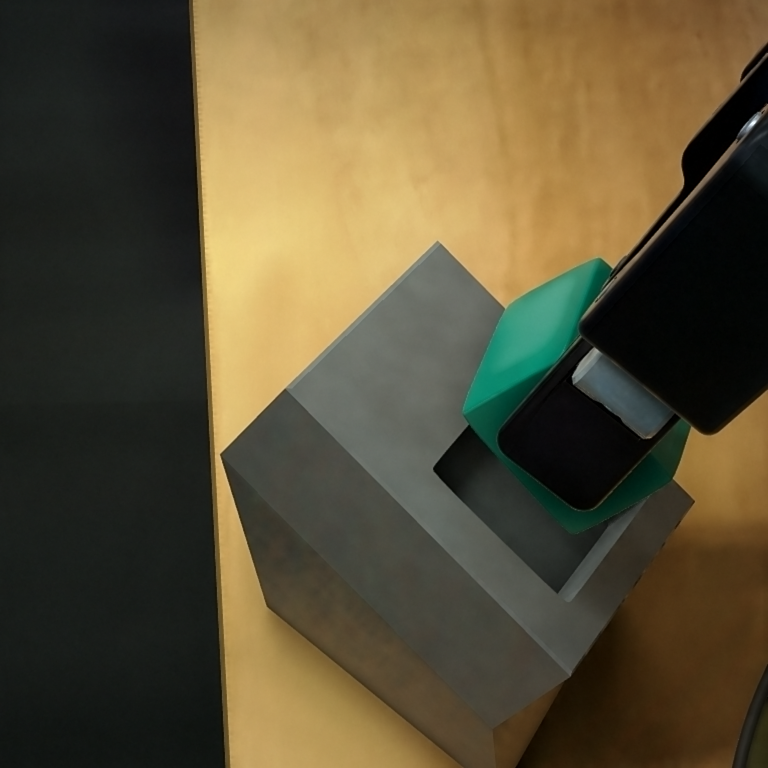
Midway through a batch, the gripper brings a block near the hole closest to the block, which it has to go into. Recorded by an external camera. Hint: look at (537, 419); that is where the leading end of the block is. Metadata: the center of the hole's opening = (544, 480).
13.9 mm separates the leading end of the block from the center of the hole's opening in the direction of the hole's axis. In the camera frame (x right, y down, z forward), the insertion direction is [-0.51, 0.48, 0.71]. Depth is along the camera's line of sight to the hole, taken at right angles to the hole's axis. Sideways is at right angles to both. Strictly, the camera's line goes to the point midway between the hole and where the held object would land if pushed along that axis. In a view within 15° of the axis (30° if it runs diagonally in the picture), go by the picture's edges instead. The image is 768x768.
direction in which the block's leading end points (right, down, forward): [-0.71, 0.39, 0.58]
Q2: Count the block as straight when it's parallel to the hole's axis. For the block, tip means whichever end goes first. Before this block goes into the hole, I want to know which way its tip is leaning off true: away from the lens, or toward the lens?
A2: Toward the lens
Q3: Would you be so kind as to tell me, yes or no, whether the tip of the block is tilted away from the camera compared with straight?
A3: No
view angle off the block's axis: 57 degrees
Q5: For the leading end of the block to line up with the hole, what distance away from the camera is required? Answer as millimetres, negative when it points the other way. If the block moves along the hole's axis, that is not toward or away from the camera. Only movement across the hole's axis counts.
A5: +5.5
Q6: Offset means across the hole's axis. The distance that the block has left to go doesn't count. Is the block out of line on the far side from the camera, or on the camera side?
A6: On the camera side, 5.5 mm.
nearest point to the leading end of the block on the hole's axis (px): (585, 447)
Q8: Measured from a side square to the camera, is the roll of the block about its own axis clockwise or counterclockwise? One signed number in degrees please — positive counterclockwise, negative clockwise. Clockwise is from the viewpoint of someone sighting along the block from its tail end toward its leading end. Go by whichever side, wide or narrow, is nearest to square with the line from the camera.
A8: +25
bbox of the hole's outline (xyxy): [428, 362, 652, 607]
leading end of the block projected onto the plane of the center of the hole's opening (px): (496, 454)
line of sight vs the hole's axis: 46 degrees
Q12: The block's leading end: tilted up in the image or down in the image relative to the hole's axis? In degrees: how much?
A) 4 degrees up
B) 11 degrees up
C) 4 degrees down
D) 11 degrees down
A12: B
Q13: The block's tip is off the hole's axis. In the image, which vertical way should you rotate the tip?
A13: Down
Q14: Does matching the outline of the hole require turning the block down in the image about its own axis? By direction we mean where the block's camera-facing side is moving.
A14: no
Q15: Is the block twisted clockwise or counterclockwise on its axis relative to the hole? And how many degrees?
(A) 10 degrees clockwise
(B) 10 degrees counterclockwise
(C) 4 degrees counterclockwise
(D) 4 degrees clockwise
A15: B
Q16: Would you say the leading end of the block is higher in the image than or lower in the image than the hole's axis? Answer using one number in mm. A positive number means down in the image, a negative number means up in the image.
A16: -9.7
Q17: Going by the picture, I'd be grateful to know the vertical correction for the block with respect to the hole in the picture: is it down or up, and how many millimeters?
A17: Down, 9.7 mm
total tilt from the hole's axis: 15 degrees
